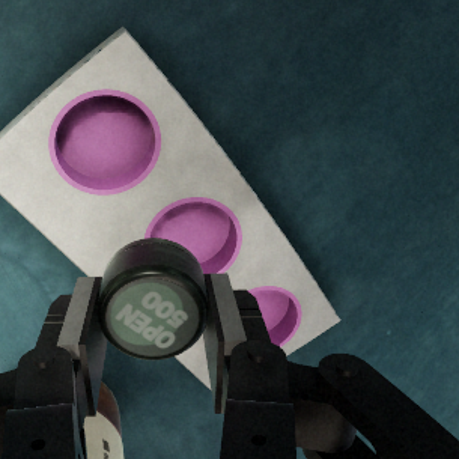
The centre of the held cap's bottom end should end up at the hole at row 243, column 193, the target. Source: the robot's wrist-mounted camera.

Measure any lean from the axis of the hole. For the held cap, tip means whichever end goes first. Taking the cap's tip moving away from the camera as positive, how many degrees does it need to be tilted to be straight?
-5°
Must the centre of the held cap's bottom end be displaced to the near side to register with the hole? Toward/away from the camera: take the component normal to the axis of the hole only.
No
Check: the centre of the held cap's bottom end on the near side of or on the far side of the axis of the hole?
Near side
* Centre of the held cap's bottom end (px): [153, 283]
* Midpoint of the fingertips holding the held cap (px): [154, 314]
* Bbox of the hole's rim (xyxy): [149, 202, 237, 281]
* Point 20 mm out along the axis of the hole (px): [204, 271]
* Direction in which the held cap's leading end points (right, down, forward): [-0.01, -0.58, 0.82]
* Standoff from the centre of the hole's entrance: 35.6 mm
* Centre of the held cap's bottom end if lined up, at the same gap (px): [214, 297]
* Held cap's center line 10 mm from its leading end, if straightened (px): [157, 302]
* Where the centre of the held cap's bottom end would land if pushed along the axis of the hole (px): [142, 230]
